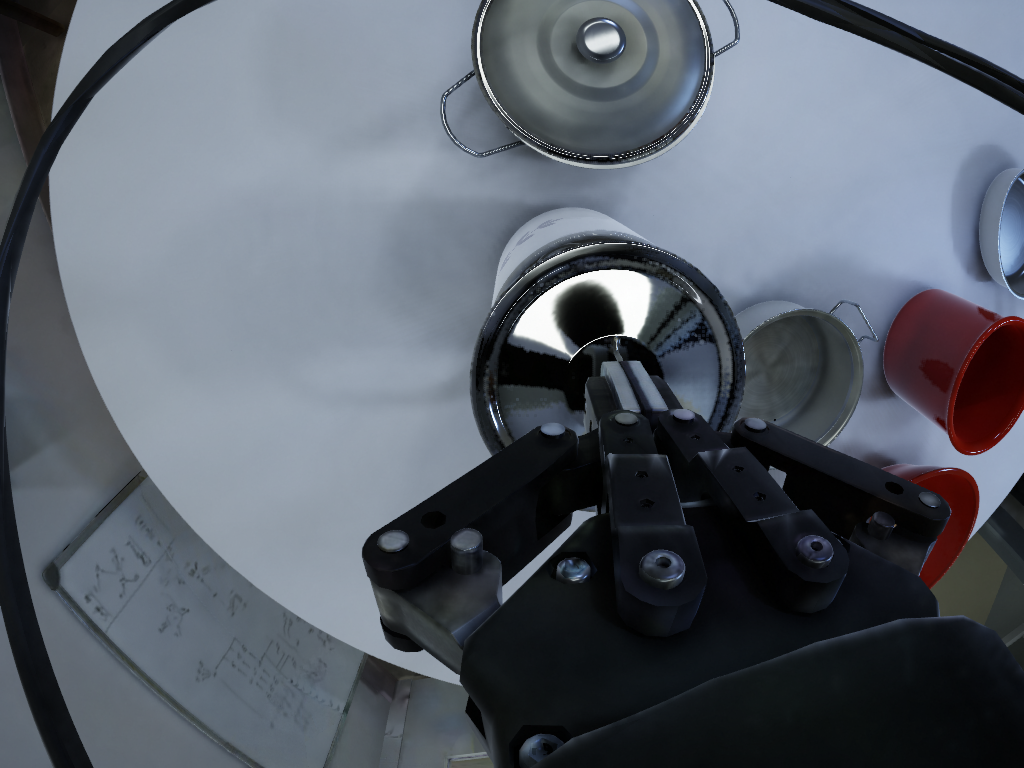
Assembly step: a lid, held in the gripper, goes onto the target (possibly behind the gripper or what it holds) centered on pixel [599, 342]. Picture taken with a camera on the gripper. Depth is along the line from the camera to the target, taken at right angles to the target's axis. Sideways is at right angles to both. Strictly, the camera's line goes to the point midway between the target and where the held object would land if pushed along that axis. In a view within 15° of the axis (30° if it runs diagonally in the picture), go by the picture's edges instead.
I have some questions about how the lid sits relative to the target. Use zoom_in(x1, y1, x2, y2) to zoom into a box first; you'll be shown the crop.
zoom_in(400, 120, 820, 540)
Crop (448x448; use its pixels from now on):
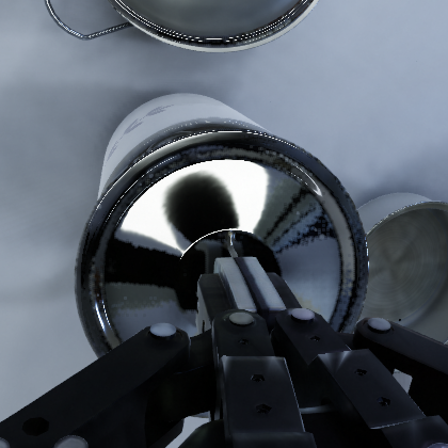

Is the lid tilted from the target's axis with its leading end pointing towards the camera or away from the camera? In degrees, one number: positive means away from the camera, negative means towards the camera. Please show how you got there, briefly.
If it were straight, the lid would be seen about 26° from end-on
It's seen about 19° from end-on
Its back end leans 26 - 19 = 7° towards the camera, so its leading end points away from the camera
Answer: 7

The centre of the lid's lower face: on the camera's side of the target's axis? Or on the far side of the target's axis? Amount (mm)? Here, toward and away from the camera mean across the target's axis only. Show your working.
Leading end at x=227, y=281, target at x=212, y=237
Gap along the axis ≈ 11.7 mm
Pushed straight on, it lands at x=221, y=268
Its miss has a component of 31.8 px away from the camera
Scale that way ≈ 2.67 px/mm
Offset = 31.8 / 2.67 = 11.9 mm
Answer: Far side, 11.9 mm

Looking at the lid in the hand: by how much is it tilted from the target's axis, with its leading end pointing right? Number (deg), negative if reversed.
-4

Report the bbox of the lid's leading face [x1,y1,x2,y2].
[97, 151, 346, 396]

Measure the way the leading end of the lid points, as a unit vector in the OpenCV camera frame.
[0.01, -0.27, 0.96]

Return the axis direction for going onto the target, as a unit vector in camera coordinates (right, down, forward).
[0.01, -0.41, 0.91]

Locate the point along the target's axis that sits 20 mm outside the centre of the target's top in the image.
x=222, y=259

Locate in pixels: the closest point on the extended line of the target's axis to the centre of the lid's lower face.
x=218, y=249
